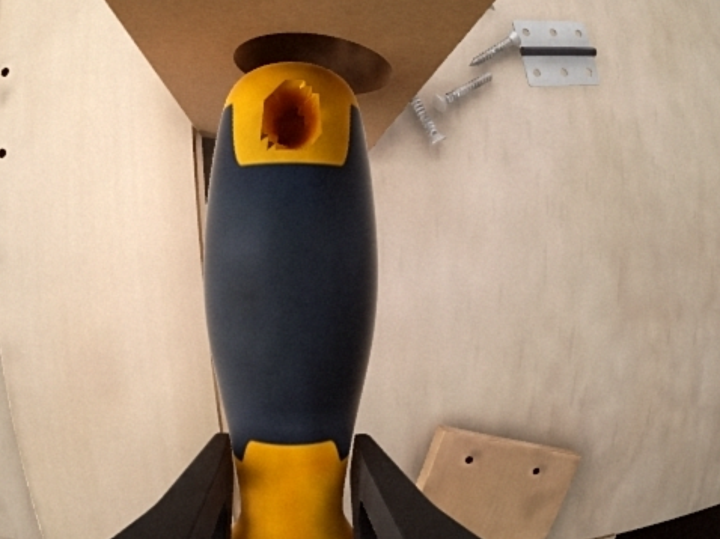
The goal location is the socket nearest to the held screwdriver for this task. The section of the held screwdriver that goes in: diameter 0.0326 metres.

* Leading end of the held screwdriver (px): [292, 70]
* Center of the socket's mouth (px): [312, 68]
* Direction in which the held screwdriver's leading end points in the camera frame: [0.00, -1.00, -0.03]
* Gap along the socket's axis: 1.0 mm
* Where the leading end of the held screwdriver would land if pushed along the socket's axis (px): [292, 66]
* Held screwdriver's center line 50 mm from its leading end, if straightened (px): [261, 312]
